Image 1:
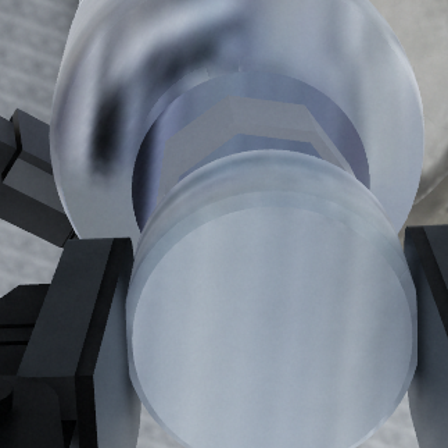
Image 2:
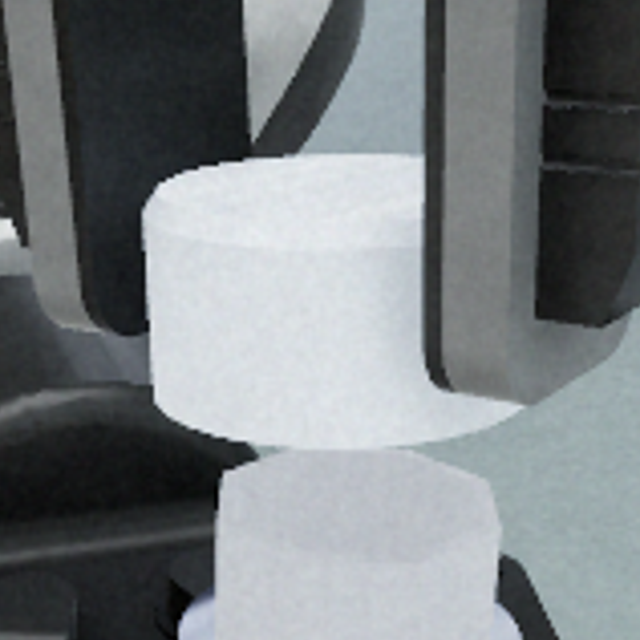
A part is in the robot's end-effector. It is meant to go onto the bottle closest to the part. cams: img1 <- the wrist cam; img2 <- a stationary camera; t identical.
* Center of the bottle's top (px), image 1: [259, 221]
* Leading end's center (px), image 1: [269, 281]
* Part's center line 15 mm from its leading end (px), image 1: [272, 334]
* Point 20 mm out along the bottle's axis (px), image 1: [274, 282]
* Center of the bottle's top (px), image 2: [357, 498]
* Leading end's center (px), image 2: [342, 385]
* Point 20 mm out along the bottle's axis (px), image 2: [367, 277]
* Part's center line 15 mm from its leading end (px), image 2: [340, 205]
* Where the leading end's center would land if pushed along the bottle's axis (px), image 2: [337, 510]
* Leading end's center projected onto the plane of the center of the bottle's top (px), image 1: [261, 247]
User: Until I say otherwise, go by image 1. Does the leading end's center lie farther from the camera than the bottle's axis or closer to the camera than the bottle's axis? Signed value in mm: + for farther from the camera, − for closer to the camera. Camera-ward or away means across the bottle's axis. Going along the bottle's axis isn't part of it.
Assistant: 3
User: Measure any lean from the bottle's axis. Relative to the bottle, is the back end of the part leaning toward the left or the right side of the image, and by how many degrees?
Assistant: Toward the left side, 3.5 degrees
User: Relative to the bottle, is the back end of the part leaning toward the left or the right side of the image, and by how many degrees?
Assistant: Toward the left side, 3.5 degrees
